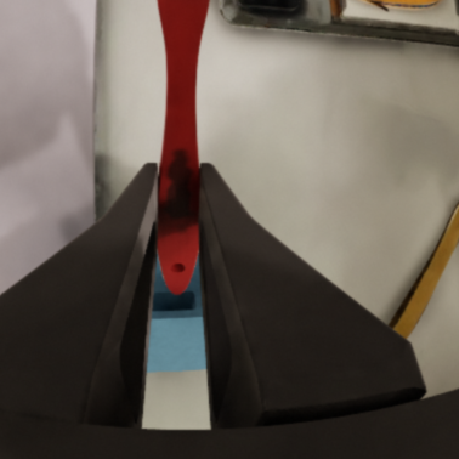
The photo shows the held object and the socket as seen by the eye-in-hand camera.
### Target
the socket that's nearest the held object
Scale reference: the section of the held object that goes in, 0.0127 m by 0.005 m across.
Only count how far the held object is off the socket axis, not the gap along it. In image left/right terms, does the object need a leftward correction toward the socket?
Yes
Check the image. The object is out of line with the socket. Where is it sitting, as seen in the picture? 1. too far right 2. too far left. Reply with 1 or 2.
1
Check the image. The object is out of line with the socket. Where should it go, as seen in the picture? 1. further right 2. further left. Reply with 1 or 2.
2
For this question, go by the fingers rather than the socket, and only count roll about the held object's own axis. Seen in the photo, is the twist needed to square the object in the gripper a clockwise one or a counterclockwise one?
It's a clockwise twist.
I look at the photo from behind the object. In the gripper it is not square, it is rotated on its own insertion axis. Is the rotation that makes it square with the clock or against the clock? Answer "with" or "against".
with
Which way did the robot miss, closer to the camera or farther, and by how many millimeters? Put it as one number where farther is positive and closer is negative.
+3.1 mm
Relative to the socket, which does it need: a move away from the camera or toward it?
toward
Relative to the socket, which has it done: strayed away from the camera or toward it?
away
